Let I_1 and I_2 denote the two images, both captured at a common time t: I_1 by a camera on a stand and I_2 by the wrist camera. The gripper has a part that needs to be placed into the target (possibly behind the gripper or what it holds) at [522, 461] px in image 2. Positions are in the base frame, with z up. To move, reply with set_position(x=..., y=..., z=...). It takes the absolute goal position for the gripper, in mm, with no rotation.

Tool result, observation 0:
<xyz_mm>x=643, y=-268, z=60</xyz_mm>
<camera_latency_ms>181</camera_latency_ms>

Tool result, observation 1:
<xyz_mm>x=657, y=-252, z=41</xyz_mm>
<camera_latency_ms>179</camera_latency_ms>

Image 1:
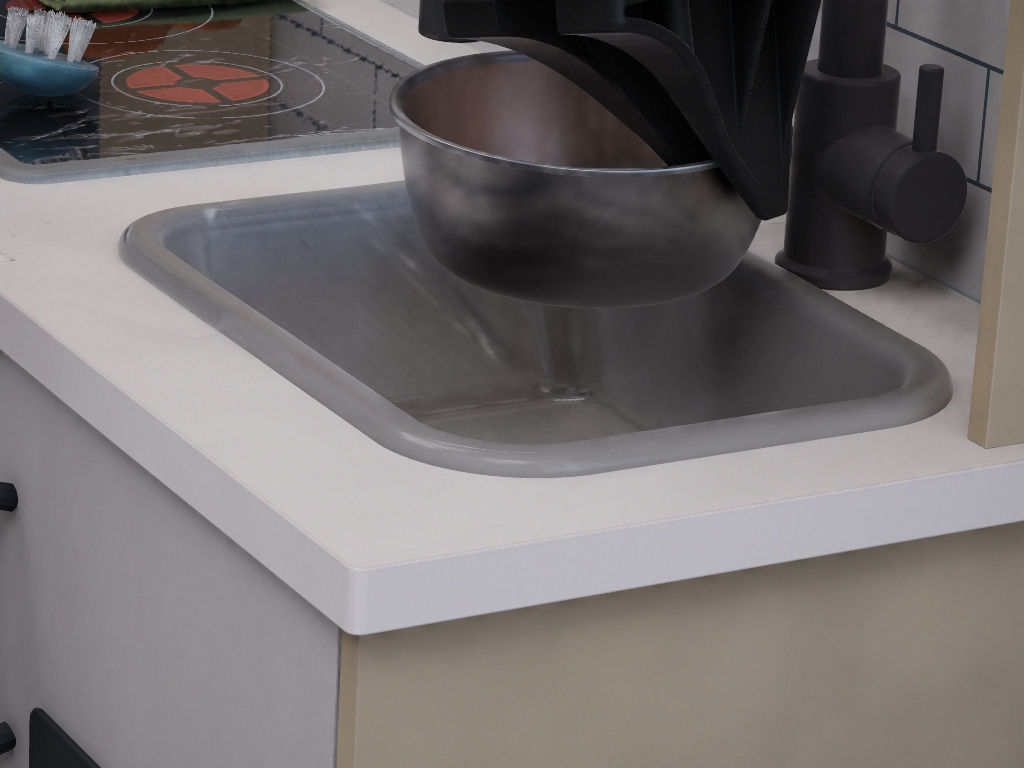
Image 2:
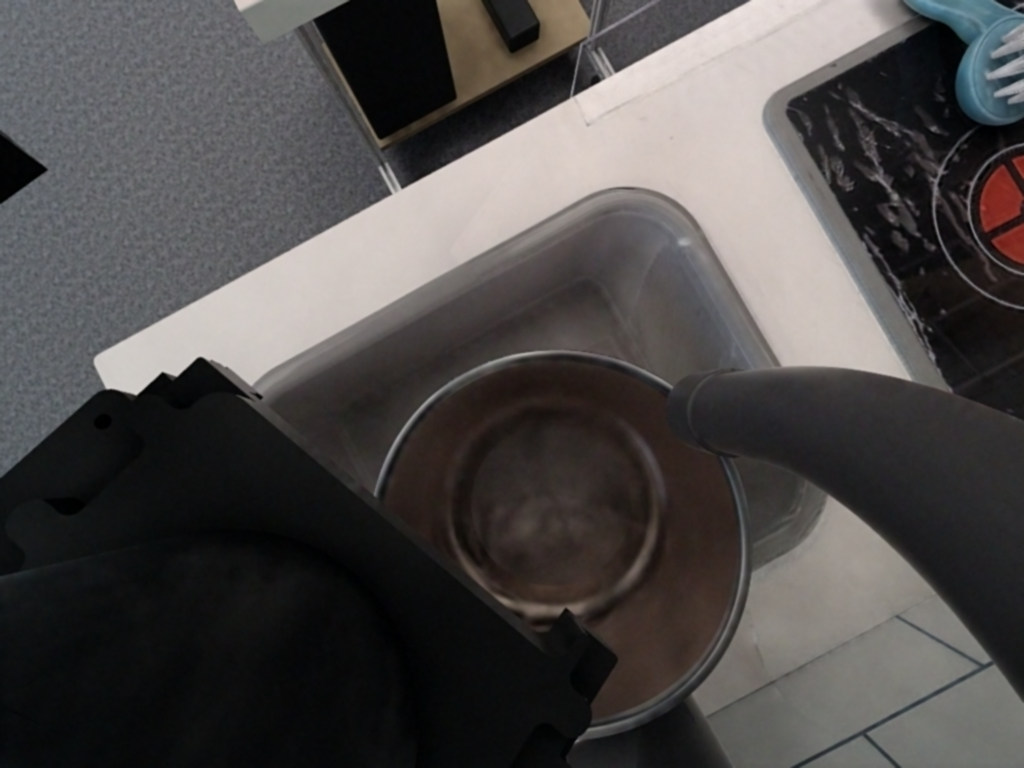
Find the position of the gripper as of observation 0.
x=643, y=-268, z=60

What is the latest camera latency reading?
179 ms

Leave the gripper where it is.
set_position(x=657, y=-252, z=41)
